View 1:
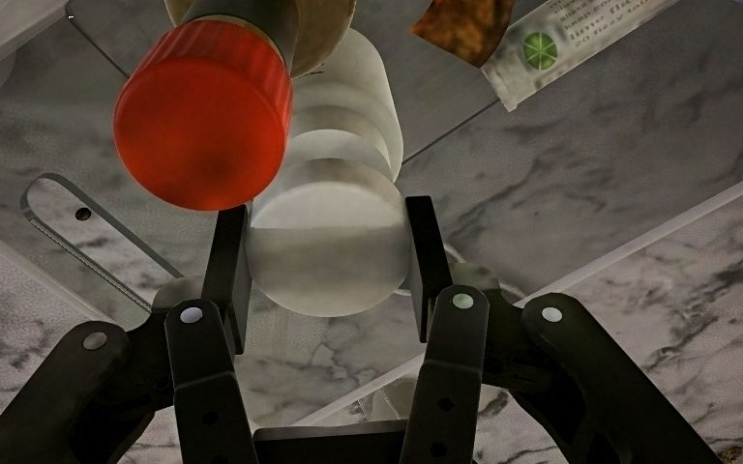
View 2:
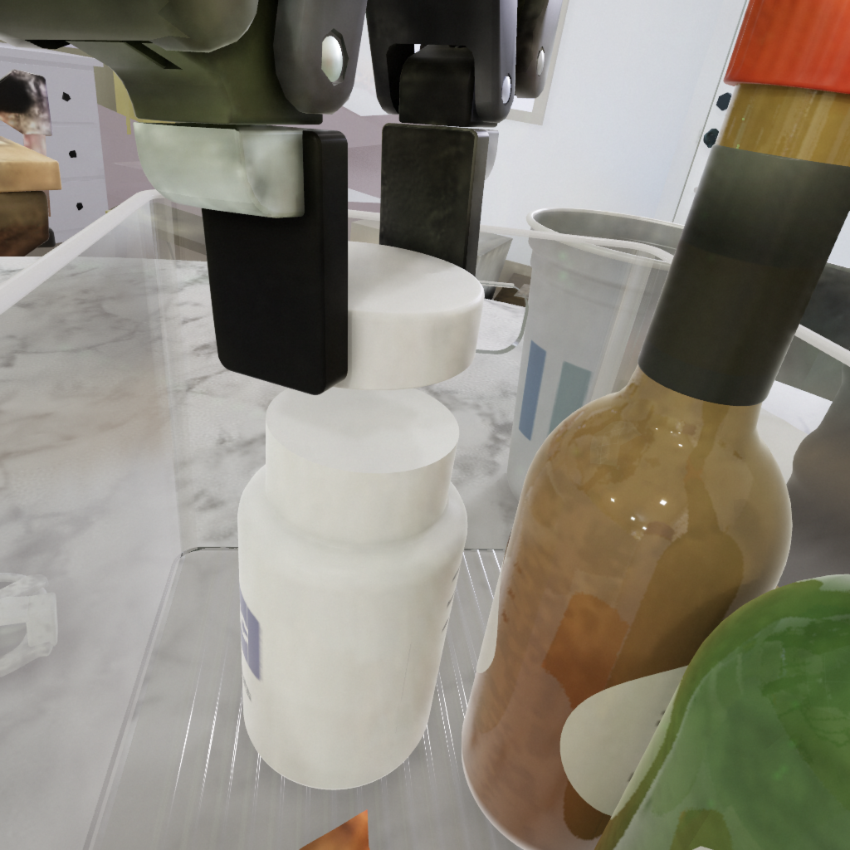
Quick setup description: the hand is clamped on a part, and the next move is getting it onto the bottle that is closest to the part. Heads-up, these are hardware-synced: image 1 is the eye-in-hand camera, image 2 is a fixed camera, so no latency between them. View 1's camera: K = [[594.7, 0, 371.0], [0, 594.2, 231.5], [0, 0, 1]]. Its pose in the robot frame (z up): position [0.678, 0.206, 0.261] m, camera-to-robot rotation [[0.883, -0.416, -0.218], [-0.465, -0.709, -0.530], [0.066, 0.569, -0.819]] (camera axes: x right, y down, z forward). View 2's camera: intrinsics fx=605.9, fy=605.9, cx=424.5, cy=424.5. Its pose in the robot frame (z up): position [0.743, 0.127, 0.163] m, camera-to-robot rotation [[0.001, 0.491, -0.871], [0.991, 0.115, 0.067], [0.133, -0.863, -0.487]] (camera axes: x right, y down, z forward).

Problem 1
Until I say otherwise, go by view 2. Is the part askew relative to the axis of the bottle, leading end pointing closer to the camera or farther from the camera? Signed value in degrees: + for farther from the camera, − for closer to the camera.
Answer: 0
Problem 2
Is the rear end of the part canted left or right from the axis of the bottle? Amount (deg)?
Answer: 0°
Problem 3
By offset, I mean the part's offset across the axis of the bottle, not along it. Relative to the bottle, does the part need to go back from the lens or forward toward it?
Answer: Forward toward the lens, 1.7 mm.
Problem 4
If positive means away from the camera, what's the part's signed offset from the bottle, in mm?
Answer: +1.7 mm
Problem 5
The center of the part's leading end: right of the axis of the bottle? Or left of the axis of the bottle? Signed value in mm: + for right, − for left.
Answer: -2.8
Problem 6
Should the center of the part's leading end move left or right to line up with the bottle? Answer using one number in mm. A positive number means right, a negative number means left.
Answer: 2.8
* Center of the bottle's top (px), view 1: (328, 188)
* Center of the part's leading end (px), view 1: (329, 228)
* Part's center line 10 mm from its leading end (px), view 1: (329, 248)
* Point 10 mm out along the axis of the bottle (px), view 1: (328, 205)
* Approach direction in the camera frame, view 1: [-0.07, -0.57, 0.82]
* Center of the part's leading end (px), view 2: (358, 338)
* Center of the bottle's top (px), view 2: (365, 417)
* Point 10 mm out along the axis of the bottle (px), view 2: (369, 375)
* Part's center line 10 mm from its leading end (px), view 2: (362, 289)
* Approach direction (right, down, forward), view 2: [-0.13, 0.86, 0.49]
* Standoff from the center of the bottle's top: 17.0 mm
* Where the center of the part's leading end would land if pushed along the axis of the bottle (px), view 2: (352, 412)
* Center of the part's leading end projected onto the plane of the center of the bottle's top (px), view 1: (328, 197)
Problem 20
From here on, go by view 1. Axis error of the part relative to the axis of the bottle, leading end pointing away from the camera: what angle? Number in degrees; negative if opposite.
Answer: 0
